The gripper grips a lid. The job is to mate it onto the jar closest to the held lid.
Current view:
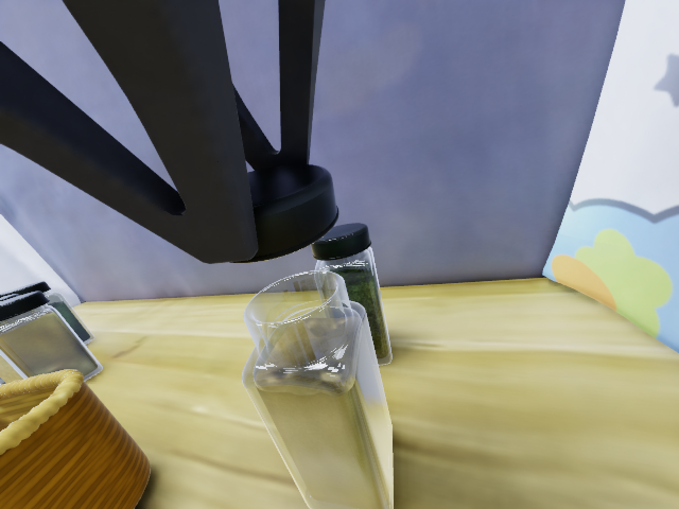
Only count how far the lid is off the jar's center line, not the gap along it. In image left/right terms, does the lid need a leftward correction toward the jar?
Yes
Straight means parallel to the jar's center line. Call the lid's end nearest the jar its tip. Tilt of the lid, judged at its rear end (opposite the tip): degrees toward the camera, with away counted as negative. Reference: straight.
17.5°
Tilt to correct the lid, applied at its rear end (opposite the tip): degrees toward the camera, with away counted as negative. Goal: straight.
-17.5°
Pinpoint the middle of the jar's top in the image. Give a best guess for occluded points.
(294, 292)
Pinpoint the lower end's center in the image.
(275, 222)
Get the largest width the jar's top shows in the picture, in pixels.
108 px
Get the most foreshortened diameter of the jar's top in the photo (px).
45 px
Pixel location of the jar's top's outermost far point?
(289, 275)
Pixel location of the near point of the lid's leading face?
(287, 255)
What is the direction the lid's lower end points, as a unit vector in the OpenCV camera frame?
[0.13, 0.80, 0.59]
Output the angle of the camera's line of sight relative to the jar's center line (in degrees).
65.0 deg
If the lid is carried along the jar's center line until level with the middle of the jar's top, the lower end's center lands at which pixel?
(297, 289)
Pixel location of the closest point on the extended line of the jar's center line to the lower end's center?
(271, 224)
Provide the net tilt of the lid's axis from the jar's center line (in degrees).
17.5 deg
